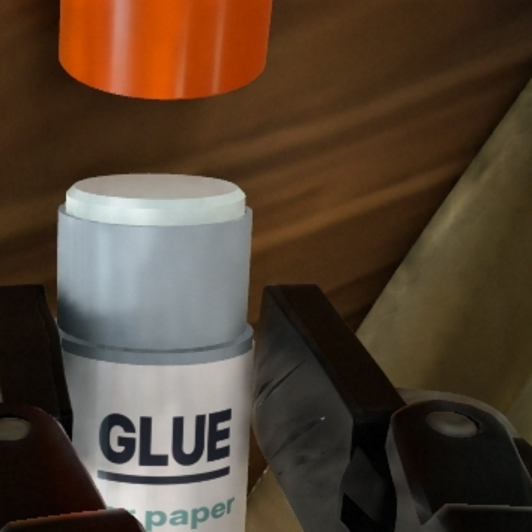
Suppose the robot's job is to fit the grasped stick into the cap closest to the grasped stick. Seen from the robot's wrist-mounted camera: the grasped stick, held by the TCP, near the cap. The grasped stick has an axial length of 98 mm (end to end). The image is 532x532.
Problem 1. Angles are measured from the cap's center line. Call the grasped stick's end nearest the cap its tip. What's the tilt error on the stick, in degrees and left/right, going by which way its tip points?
2° left

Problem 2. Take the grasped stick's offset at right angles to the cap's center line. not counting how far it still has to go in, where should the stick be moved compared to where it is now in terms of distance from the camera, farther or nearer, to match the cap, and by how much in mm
farther, 17 mm

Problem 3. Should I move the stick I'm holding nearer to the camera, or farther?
I should move it farther.

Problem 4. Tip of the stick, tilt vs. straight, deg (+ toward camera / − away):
-18°

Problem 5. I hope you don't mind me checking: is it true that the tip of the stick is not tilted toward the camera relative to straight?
Yes

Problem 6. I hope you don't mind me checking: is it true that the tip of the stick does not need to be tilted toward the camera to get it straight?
No
